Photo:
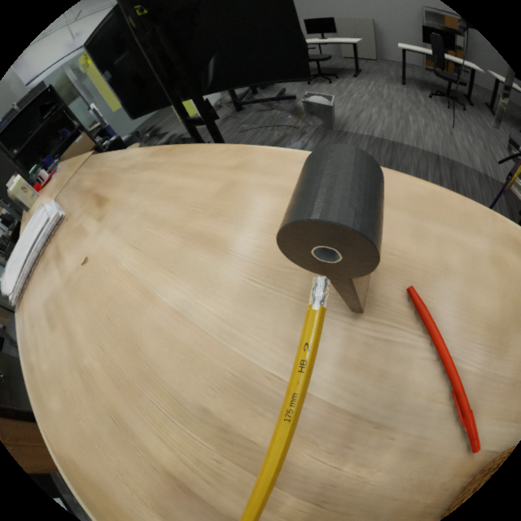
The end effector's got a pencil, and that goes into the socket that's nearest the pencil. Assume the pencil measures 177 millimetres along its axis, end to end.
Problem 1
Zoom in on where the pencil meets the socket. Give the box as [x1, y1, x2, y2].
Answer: [270, 220, 390, 340]
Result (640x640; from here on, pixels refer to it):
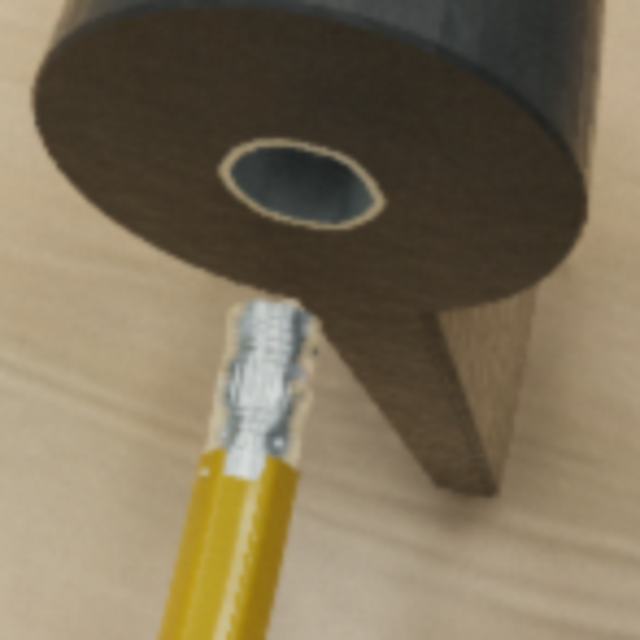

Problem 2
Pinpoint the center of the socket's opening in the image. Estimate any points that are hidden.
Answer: [301, 186]

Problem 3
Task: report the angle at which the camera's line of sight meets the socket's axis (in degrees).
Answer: 61

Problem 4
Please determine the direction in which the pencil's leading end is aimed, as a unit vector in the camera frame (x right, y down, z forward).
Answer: [0.26, -0.89, 0.38]

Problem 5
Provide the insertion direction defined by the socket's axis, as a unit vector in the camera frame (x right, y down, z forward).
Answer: [0.35, -0.86, 0.37]

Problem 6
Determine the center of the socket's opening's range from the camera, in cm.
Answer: 9.4 cm

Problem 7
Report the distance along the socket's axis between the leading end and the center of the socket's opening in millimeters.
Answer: 9.2 mm

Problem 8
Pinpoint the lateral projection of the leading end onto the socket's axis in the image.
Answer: [274, 289]

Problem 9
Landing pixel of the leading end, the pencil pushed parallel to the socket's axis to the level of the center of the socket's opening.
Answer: [301, 221]

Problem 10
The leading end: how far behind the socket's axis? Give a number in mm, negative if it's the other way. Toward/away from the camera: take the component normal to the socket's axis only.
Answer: 5.8

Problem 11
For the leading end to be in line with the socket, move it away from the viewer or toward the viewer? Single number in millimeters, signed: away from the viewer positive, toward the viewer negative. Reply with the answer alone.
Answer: -5.8

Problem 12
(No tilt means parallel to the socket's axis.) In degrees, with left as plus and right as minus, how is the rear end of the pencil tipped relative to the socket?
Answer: -5°

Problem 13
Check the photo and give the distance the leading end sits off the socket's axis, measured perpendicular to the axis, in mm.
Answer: 5.8
